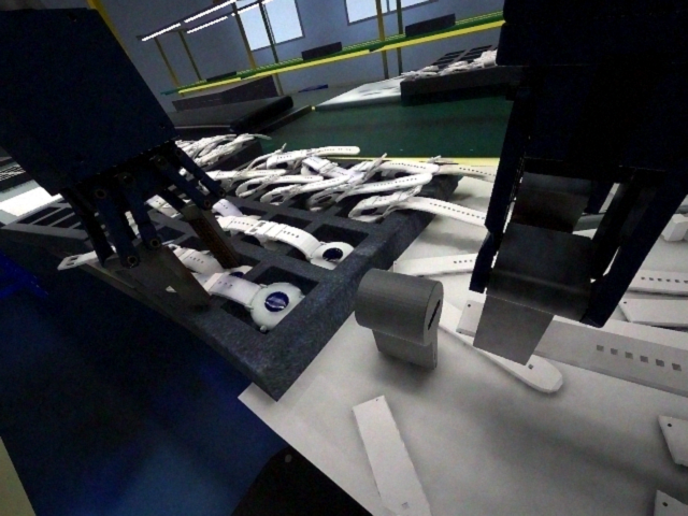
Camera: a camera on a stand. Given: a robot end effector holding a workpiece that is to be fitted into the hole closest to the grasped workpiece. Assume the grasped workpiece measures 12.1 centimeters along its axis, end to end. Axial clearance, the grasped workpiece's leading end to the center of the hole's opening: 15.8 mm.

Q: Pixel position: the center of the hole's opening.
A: x=434, y=313
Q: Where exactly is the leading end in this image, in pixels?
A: x=461, y=315
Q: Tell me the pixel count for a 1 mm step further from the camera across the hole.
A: 0.4
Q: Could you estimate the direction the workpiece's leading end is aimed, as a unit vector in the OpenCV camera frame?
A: [-0.84, -0.17, 0.52]
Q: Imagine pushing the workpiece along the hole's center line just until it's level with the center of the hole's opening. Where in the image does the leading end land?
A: x=431, y=307
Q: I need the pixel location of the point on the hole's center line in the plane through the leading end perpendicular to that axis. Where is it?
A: x=463, y=321
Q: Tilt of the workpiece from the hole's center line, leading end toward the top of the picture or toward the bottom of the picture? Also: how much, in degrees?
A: 1° up
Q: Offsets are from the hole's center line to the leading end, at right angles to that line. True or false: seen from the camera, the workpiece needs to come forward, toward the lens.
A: False
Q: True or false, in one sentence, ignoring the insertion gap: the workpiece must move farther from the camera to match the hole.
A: True, it must move farther from the camera.
